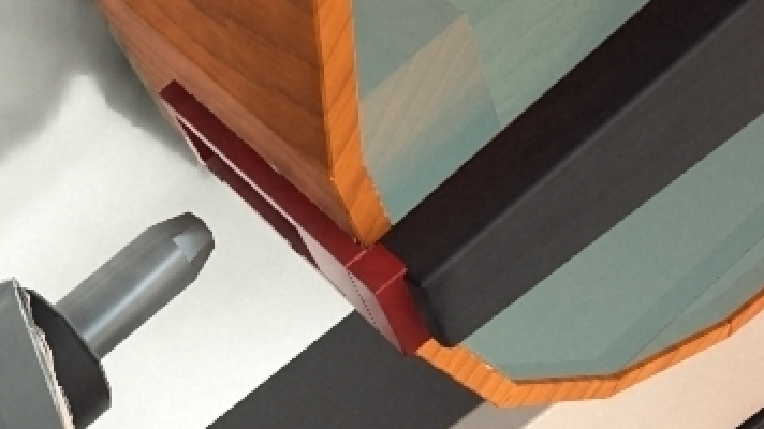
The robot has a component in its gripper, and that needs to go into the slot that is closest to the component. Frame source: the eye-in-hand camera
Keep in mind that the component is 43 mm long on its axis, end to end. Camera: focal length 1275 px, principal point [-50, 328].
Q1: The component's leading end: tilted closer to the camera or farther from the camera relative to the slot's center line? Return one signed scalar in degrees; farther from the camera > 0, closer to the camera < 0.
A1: +18
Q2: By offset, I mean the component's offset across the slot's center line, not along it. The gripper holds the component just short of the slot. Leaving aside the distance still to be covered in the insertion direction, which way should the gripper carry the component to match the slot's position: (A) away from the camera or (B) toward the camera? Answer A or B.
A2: A
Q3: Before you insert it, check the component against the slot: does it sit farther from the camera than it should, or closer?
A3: Closer
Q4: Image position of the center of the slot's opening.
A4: [247, 191]
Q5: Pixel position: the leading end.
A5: [200, 228]
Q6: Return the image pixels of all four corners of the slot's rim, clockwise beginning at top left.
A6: [179, 118], [294, 226], [318, 268], [206, 161]
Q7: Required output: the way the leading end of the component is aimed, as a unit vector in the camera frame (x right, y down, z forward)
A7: [0.76, -0.62, 0.19]
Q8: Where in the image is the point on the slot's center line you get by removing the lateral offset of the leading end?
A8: [194, 235]
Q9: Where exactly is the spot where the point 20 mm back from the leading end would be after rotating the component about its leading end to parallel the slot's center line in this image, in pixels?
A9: [68, 339]
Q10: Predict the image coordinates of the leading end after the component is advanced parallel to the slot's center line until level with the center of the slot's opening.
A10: [257, 180]
